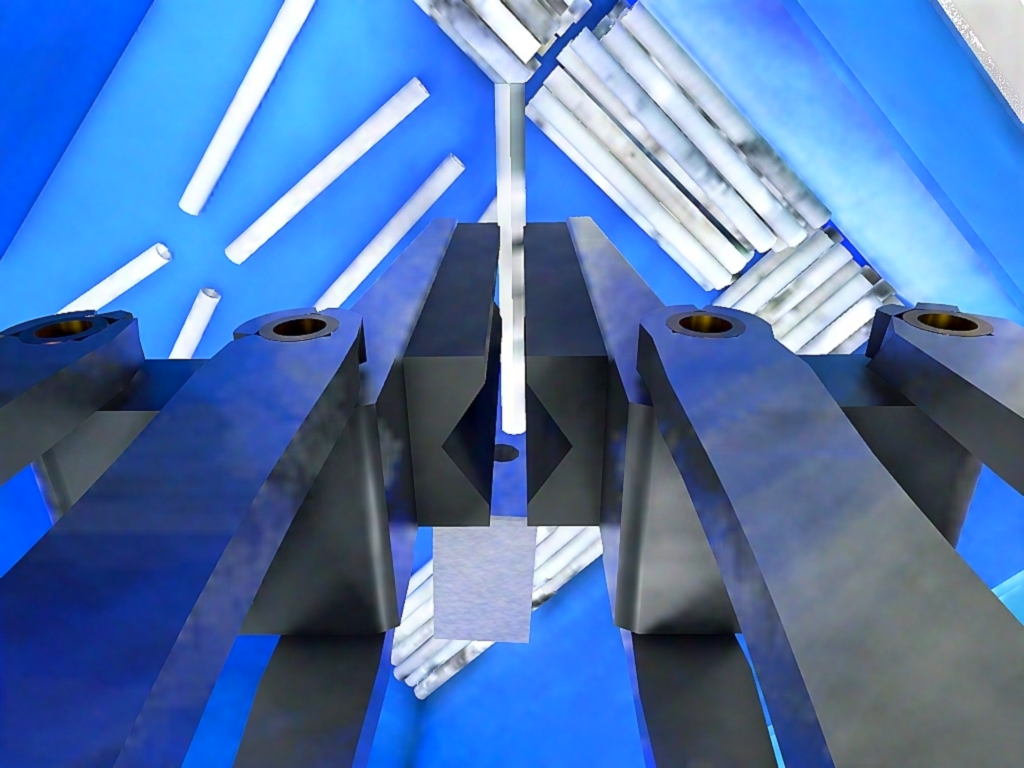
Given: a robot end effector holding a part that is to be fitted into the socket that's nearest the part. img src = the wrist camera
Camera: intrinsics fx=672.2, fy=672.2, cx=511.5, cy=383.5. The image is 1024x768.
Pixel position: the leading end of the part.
(514, 428)

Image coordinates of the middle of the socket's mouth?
(501, 452)

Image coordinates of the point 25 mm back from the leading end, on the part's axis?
(512, 307)

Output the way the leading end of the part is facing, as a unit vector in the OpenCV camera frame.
[0.02, 0.90, 0.43]

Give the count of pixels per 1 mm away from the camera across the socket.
2.6

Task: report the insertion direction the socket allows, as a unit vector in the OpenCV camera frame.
[-0.04, 0.90, 0.44]

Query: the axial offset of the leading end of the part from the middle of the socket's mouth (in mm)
7.3

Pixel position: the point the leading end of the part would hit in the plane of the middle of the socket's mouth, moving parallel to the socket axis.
(513, 459)

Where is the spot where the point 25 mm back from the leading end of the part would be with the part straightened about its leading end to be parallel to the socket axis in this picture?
(520, 307)

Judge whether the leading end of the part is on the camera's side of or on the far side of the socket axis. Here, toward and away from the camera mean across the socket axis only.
Camera's side

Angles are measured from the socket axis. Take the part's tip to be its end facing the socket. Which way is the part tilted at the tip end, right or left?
Right

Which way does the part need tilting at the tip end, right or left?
Left
